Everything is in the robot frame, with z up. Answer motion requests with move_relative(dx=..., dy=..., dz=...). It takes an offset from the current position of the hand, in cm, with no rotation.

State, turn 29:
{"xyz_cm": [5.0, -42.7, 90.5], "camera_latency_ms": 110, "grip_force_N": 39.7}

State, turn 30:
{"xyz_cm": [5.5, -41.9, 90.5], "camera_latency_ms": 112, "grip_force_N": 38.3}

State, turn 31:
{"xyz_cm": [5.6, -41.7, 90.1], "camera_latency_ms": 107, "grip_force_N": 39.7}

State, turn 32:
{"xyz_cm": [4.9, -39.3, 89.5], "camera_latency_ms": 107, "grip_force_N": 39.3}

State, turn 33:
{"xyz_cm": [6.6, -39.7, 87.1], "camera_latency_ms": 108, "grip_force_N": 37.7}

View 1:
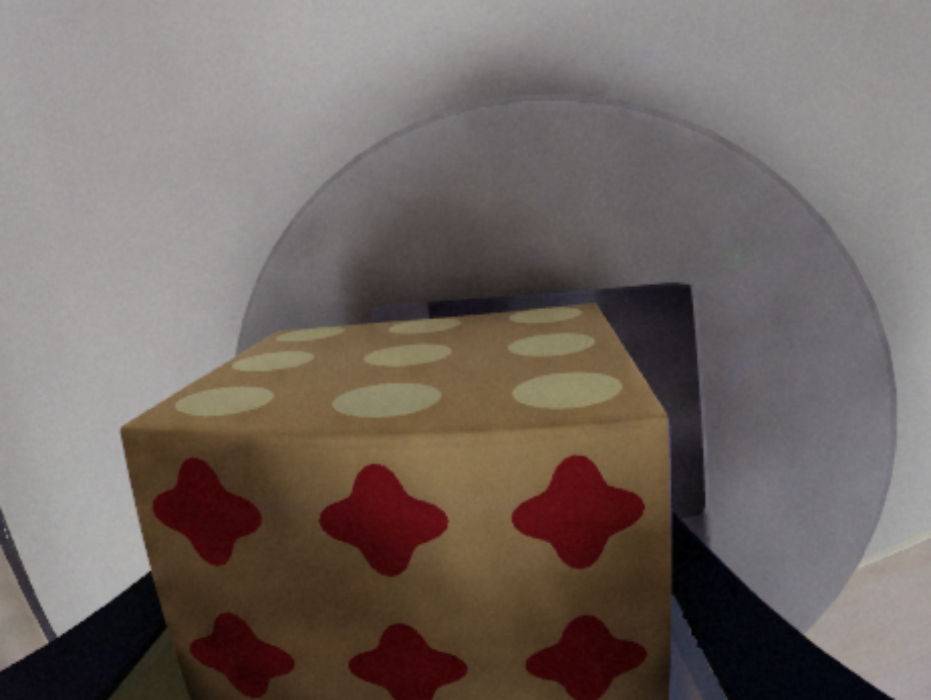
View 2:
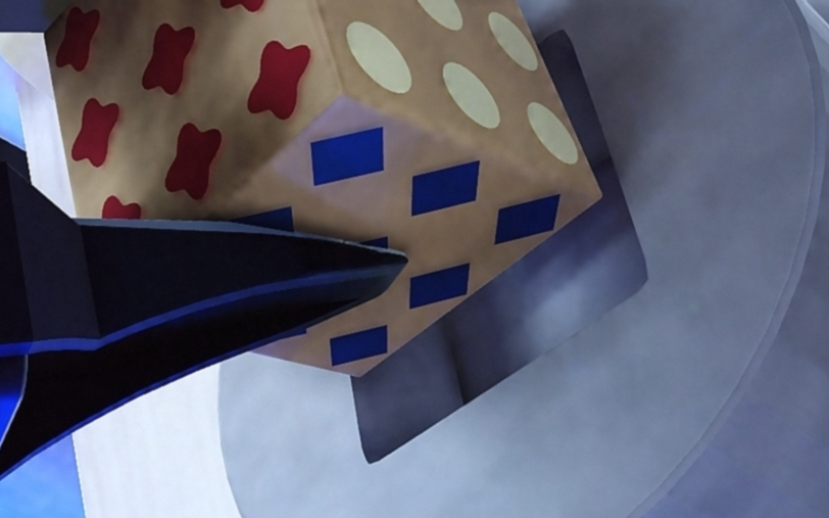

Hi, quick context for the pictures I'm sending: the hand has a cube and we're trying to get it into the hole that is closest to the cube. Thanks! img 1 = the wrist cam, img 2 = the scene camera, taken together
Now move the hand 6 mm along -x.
move_relative(dx=-0.6, dy=0.0, dz=0.0)
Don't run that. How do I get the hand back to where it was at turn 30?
move_relative(dx=-1.1, dy=-2.2, dz=3.4)
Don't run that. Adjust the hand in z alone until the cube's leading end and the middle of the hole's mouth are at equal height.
move_relative(dx=0.0, dy=0.0, dz=-0.6)
